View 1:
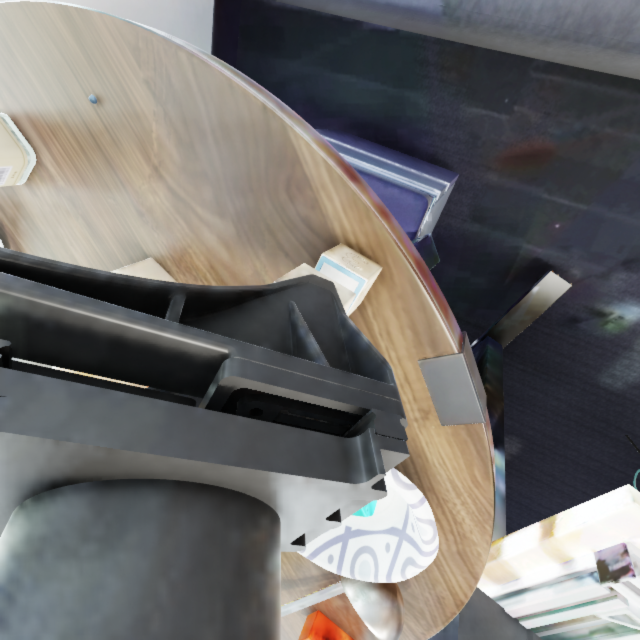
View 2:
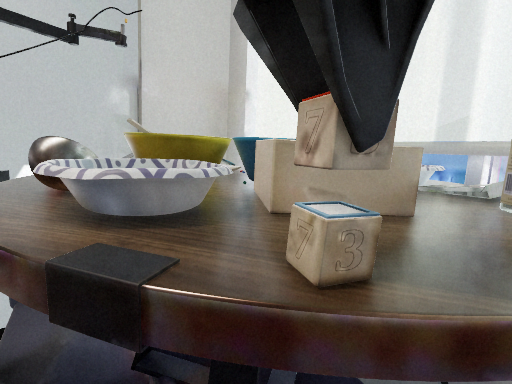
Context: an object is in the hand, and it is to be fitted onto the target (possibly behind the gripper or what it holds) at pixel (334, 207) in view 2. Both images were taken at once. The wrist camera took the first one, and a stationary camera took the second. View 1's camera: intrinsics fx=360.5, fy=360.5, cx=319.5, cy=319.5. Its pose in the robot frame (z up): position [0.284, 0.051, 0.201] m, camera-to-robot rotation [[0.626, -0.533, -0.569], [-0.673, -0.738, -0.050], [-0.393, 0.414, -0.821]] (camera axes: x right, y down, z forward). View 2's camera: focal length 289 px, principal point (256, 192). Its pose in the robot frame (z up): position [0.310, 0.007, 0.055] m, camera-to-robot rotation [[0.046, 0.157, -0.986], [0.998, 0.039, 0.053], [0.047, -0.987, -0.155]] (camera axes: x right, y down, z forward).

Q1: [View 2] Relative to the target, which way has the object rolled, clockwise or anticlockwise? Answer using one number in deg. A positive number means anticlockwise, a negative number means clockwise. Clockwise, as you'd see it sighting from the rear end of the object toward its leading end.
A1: 1
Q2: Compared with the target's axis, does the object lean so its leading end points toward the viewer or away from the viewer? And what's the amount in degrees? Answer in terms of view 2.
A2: 0°
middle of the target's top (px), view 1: (332, 289)
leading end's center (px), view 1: (319, 300)
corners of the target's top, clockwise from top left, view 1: (321, 253), (366, 281), (342, 322), (301, 295)
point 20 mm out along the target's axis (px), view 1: (317, 302)
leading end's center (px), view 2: (339, 167)
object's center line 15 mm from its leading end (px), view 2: (341, 132)
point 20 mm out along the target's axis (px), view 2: (338, 162)
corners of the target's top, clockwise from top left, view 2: (292, 201), (340, 200), (383, 213), (327, 216)
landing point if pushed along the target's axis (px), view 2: (335, 207)
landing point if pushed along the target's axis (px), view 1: (332, 288)
